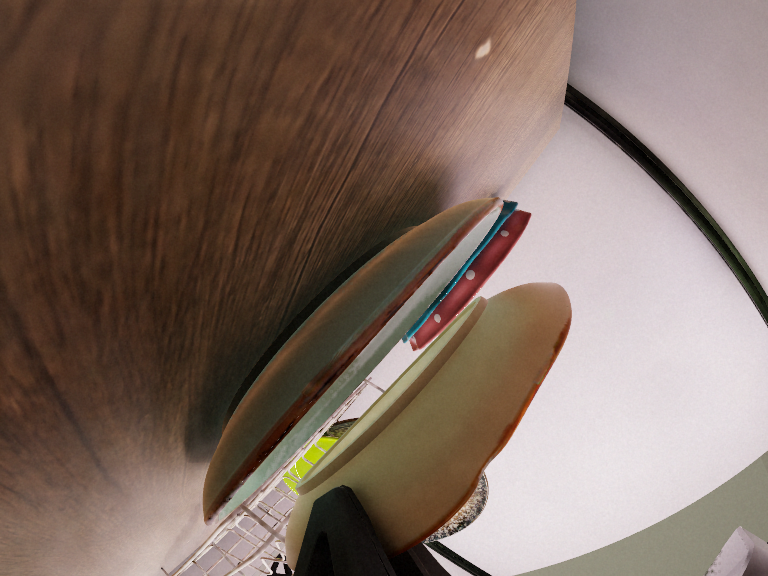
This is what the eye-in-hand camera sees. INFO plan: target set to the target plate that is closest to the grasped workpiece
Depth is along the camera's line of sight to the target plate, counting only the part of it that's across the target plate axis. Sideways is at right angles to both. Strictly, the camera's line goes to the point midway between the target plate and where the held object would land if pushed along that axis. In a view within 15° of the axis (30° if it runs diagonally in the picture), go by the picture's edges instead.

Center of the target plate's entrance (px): (363, 371)
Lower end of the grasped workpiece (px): (389, 392)
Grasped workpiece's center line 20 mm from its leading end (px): (416, 417)
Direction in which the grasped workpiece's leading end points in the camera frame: [-0.72, -0.67, 0.18]
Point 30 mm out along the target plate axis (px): (409, 412)
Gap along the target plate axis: 16.7 mm
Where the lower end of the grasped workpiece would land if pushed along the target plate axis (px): (365, 371)

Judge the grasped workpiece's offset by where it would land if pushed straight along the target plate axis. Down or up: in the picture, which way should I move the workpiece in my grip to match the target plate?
down

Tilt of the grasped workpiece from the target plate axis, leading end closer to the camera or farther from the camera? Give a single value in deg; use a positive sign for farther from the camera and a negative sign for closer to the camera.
0

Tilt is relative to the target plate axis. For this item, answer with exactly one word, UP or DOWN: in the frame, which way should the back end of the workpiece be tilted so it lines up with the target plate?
UP

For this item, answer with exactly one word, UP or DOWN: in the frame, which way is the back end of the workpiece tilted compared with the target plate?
DOWN
